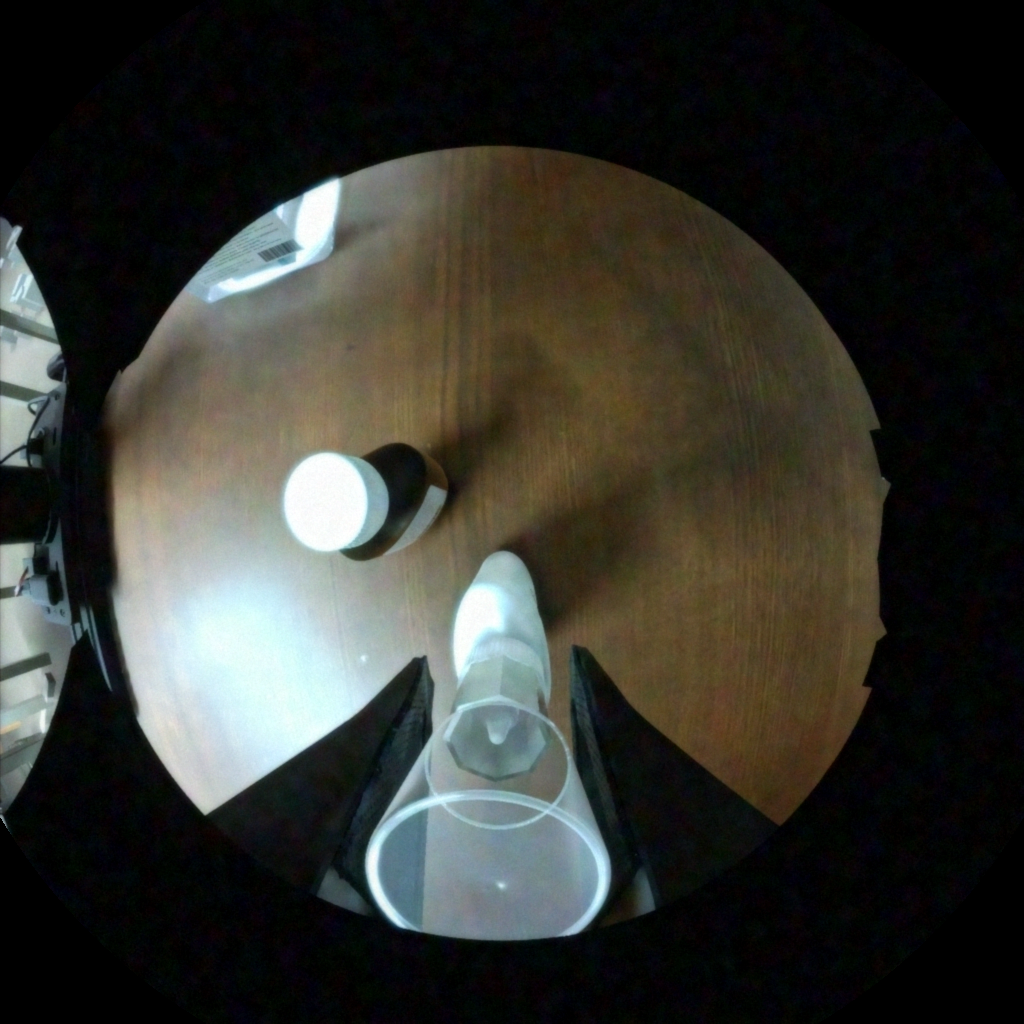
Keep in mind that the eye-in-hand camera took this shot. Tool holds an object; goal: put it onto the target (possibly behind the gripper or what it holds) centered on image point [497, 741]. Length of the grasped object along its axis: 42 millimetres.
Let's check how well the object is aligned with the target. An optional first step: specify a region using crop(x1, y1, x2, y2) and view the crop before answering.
crop(260, 574, 710, 1024)
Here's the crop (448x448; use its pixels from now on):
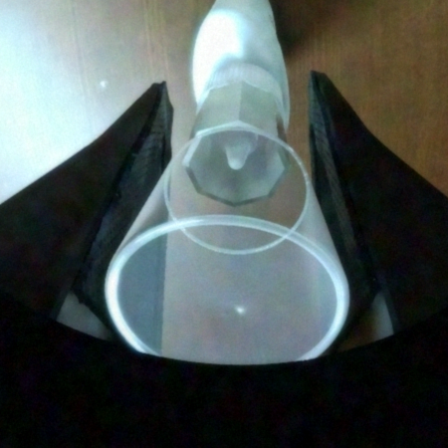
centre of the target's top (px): (236, 166)
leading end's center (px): (236, 193)
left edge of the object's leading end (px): (164, 185)
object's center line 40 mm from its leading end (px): (225, 306)
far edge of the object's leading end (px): (232, 252)
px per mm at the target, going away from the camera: 3.4
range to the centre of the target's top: 10.1 cm
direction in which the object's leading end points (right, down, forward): [0.00, 0.22, 0.98]
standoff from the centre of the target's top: 11.6 mm
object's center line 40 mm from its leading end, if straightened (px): (225, 349)

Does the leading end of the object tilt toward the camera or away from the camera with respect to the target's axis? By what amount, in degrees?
away, 13.7°
